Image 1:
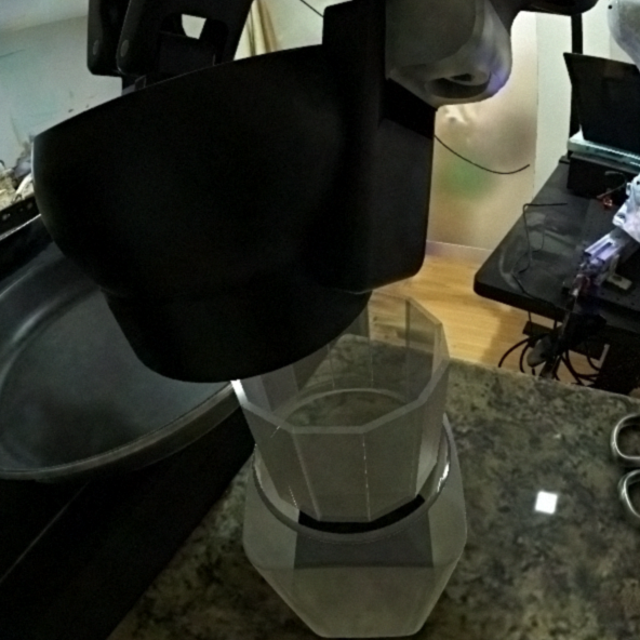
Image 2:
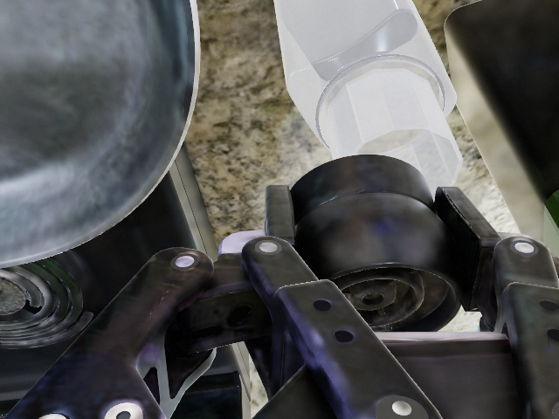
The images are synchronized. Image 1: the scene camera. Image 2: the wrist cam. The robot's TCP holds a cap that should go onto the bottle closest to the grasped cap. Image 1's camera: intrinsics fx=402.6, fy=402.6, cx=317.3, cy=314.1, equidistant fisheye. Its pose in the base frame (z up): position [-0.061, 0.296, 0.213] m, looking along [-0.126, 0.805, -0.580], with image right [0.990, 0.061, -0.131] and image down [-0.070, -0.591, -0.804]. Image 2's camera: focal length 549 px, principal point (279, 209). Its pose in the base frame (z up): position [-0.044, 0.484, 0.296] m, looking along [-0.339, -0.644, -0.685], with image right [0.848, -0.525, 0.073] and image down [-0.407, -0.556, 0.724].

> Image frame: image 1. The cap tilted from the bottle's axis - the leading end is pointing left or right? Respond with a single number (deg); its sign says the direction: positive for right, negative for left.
3.0
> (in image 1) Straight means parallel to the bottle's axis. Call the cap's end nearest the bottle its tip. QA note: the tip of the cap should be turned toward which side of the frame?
Left
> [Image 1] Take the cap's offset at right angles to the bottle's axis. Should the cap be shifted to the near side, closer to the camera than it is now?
Yes
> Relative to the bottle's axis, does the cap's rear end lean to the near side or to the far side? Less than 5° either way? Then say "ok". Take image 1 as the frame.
ok
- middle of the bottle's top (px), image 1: (336, 344)
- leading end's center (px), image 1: (247, 290)
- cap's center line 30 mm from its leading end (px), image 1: (198, 132)
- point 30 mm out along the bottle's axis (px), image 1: (314, 186)
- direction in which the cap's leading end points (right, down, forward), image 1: [0.18, 0.78, 0.59]
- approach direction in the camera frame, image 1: [0.13, 0.80, 0.58]
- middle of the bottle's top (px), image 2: (399, 173)
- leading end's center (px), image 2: (356, 206)
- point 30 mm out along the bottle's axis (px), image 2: (422, 243)
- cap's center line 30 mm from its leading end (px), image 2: (370, 285)
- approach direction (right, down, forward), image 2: [-0.07, -0.72, 0.69]
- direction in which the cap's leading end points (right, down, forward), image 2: [-0.05, -0.76, 0.65]
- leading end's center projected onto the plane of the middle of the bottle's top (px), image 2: (351, 184)
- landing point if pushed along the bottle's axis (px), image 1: (259, 333)
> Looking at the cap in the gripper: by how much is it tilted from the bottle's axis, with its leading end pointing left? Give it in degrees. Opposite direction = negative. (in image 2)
-2.3
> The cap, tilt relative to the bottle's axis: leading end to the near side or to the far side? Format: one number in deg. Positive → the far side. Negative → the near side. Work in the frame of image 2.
-2.1
